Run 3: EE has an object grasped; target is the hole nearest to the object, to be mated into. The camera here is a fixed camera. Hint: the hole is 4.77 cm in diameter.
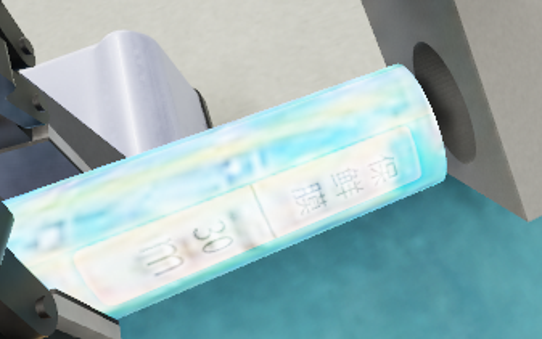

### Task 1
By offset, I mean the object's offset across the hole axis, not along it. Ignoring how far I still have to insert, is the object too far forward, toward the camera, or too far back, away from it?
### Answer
It's too far back.
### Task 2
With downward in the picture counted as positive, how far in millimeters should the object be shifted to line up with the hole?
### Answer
-2.8 mm
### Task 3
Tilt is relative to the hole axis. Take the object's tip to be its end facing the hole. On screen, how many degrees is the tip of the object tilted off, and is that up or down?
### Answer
3°, down
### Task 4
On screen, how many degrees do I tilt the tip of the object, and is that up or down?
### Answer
3°, up
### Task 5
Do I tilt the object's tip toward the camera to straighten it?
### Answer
Yes.
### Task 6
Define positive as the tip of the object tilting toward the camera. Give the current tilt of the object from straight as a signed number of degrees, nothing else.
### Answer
-3
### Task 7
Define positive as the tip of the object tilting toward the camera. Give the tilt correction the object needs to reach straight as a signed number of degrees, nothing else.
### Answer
3
